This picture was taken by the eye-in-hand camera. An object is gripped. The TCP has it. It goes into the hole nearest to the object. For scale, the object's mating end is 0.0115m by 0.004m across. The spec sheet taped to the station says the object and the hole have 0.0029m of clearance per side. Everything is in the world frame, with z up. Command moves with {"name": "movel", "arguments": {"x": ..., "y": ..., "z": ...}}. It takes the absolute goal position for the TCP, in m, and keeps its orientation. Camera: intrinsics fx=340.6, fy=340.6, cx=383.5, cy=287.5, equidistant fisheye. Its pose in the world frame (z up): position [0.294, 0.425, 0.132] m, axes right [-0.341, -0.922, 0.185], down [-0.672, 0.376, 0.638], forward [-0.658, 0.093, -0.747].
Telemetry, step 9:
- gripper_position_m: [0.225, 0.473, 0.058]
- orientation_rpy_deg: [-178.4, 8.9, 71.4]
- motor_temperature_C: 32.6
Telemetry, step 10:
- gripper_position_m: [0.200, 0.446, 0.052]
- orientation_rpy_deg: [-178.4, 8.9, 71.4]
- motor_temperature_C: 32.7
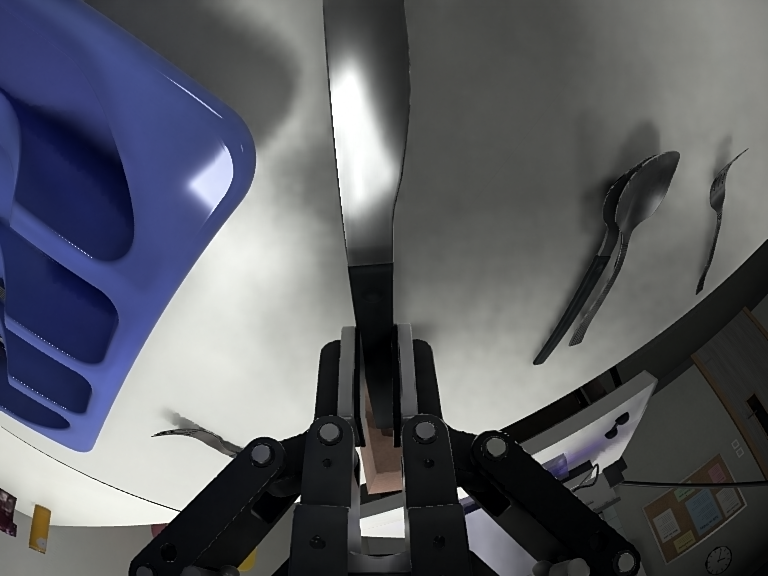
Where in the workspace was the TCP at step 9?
[0.225, 0.473, 0.058]

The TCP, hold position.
{"name": "movel", "arguments": {"x": 0.200, "y": 0.446, "z": 0.052}}

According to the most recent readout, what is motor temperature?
32.7 C

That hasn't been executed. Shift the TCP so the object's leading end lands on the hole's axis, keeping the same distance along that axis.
{"name": "movel", "arguments": {"x": 0.197, "y": 0.440, "z": 0.052}}
